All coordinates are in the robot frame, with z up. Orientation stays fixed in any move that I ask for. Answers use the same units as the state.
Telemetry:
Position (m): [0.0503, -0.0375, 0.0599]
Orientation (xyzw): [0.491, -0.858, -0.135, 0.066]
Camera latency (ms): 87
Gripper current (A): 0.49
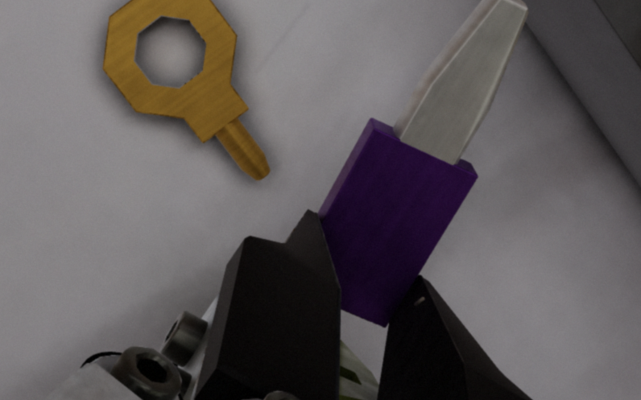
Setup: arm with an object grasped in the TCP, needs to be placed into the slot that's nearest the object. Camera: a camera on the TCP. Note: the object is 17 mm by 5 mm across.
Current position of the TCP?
[0.0503, -0.0375, 0.0599]

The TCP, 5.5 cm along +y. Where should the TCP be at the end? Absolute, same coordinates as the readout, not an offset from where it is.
[0.0503, 0.0175, 0.0599]
